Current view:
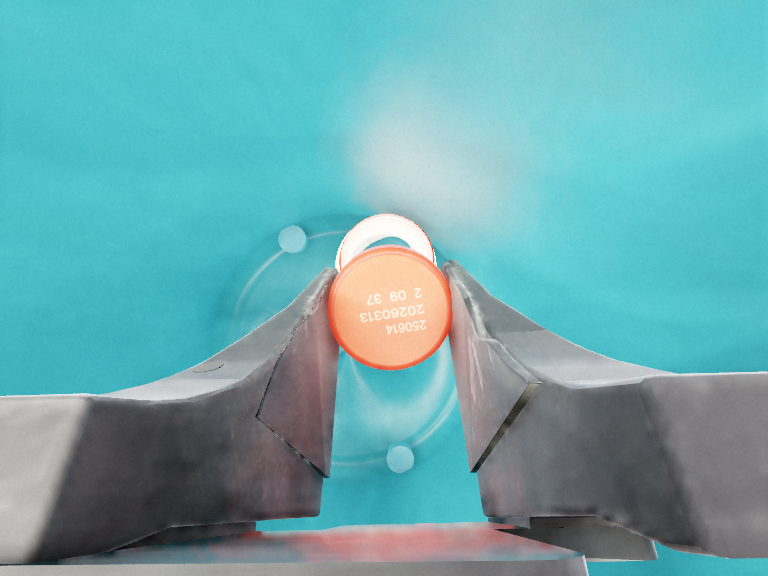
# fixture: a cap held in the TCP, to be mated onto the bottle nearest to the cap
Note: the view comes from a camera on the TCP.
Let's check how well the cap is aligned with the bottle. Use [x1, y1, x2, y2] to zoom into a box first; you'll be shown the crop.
[210, 210, 480, 480]
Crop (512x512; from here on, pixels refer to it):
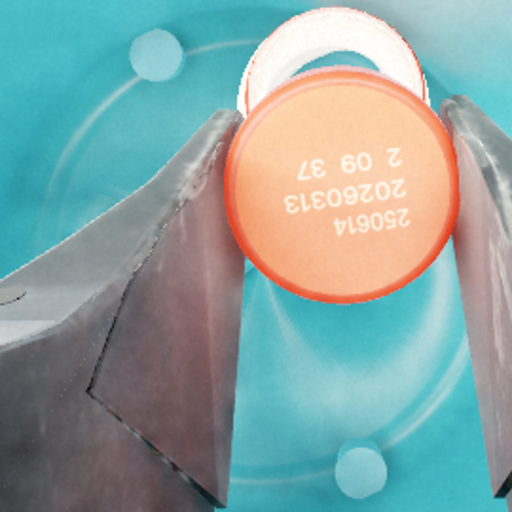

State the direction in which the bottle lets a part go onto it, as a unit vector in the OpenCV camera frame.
[0.00, -0.01, 1.00]

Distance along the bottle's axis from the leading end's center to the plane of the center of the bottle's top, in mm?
Hard to tell when looking along the axis: probably 15 to 32 mm. A look from the side would help.

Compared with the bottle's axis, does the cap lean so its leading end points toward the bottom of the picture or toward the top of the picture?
up

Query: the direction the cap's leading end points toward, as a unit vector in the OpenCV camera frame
[0.00, -0.16, 0.99]

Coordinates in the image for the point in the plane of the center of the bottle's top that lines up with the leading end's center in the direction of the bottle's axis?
(339, 172)

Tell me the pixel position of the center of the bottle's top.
(335, 94)

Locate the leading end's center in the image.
(341, 178)

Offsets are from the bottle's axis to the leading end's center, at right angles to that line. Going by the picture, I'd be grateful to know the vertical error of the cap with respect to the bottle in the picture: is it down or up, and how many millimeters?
Down, 16.3 mm

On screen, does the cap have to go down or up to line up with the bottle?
Up

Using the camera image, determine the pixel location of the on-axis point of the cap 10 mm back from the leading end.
(342, 190)
